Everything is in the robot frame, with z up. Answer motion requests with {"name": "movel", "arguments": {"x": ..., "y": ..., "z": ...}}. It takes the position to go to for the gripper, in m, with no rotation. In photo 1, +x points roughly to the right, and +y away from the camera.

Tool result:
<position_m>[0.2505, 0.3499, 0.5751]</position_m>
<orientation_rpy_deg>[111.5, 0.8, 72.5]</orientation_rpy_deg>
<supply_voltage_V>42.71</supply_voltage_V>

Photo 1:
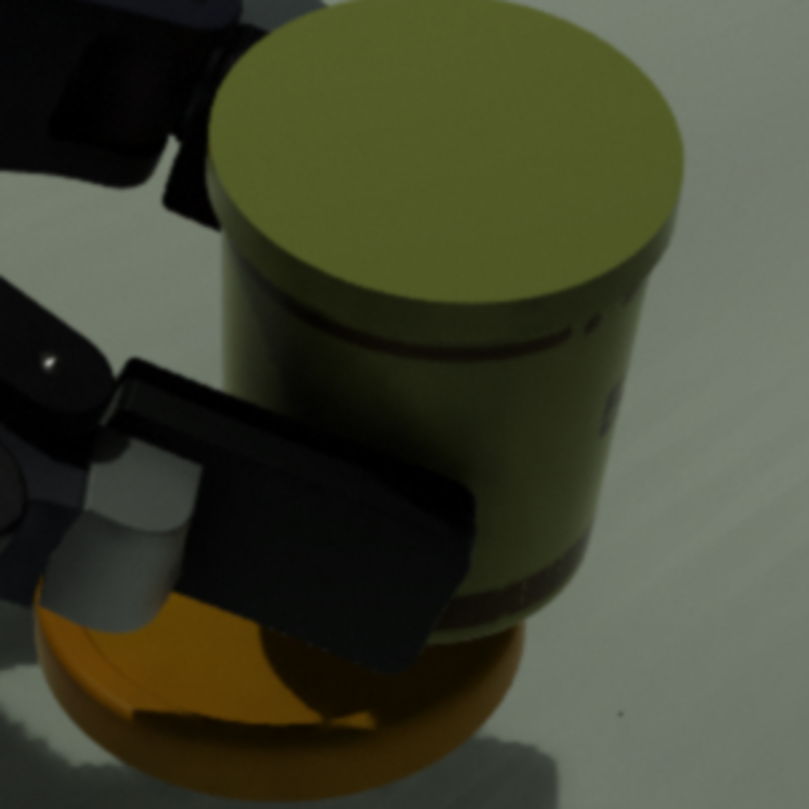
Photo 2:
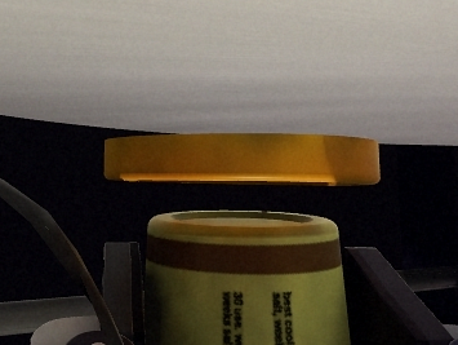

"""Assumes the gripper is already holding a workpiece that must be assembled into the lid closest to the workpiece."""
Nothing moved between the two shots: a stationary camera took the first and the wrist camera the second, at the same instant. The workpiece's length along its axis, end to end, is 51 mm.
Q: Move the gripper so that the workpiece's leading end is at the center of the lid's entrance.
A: {"name": "movel", "arguments": {"x": 0.2377, "y": 0.3511, "z": 0.5682}}
